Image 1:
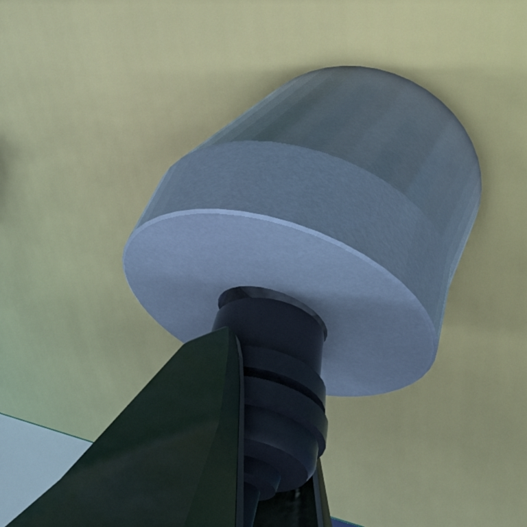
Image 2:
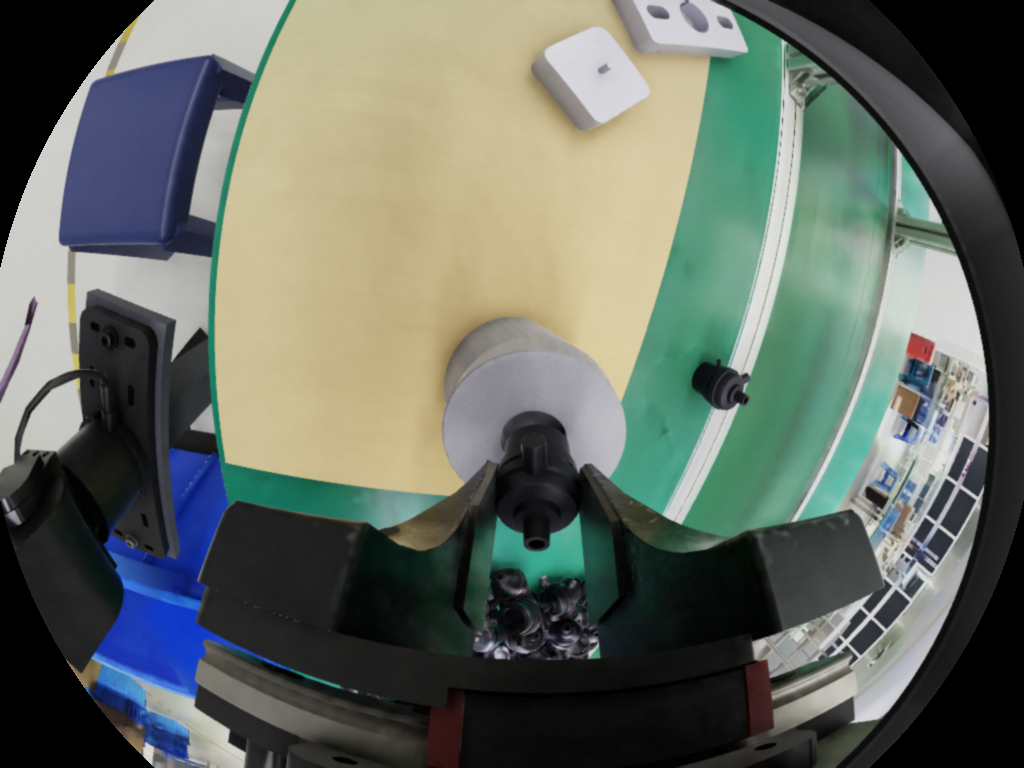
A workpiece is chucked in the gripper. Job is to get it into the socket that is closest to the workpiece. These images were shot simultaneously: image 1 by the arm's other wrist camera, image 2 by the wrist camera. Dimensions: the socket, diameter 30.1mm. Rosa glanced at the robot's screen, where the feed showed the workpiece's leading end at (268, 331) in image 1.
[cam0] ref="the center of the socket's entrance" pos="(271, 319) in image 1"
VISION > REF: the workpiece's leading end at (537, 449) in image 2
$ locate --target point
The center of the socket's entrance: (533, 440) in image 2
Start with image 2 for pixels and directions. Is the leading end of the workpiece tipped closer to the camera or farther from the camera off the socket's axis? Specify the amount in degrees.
Closer, 10°

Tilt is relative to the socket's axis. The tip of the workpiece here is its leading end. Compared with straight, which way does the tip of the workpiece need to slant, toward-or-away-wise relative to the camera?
Away from the camera
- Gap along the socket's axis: 4.8 mm

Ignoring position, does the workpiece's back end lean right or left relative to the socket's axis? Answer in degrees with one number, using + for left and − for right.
-1
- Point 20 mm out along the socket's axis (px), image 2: (532, 465)
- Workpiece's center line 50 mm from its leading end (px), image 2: (536, 543)
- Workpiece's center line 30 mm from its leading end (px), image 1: (246, 441)
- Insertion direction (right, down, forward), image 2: [0.07, -0.35, 0.93]
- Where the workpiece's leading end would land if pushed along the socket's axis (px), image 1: (274, 316)

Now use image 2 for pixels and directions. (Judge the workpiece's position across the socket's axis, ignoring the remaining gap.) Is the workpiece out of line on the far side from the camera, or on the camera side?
On the far side from the camera, 1.8 mm.
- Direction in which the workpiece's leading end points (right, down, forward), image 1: [0.17, -0.76, 0.63]
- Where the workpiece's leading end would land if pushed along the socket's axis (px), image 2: (537, 444)
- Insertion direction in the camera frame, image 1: [0.31, -0.79, 0.54]
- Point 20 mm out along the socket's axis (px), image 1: (247, 387)
